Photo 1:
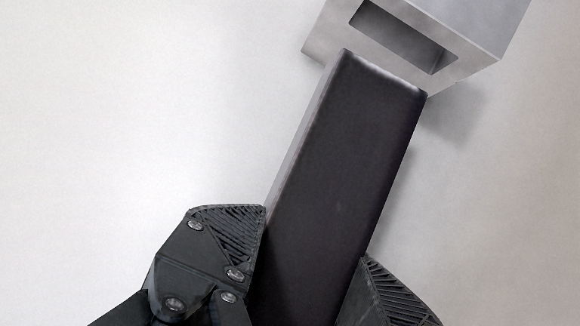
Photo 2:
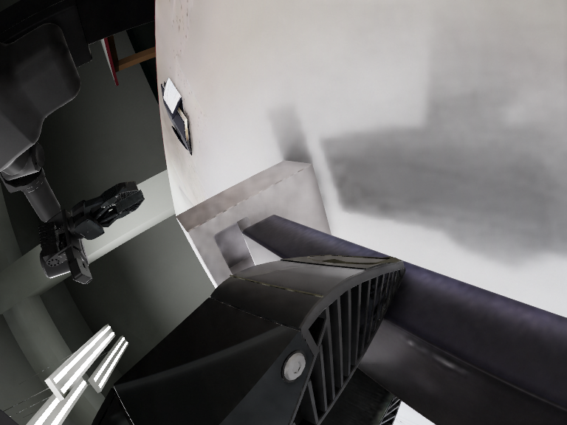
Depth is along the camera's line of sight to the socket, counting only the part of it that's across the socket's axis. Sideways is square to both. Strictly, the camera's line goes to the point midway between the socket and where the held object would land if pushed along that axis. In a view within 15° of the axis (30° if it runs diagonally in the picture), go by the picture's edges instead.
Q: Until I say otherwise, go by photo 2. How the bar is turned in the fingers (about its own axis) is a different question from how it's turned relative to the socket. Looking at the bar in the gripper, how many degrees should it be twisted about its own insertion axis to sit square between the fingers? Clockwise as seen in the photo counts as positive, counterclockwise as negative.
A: -5°
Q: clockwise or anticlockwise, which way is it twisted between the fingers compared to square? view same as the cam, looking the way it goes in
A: clockwise
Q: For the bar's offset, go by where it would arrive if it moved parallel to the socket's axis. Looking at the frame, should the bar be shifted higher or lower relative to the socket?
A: Lower
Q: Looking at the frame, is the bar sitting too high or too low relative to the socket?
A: Too high
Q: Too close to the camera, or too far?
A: Too far.
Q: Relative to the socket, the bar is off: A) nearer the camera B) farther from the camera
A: B
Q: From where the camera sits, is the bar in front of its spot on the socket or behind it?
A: behind
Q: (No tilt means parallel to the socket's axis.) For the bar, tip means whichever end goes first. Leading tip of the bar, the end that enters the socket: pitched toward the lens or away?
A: Away
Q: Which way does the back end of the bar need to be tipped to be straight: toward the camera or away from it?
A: The back end needs to be tipped away from the camera.
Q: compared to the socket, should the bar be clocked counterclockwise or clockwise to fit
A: counterclockwise
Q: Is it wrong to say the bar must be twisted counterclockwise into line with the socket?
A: No
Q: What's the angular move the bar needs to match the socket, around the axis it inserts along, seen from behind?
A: 3 degrees counterclockwise
